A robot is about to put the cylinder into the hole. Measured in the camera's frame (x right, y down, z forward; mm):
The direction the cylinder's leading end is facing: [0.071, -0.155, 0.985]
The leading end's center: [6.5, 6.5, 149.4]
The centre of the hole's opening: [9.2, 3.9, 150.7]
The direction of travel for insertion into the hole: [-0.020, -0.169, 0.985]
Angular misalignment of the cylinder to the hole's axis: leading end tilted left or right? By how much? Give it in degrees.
Right, 5 degrees

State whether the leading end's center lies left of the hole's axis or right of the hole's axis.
Left

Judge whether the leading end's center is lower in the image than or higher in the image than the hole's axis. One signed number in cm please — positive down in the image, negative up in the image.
+0.23

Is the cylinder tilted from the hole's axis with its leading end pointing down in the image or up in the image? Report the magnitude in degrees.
Down, 1 degree
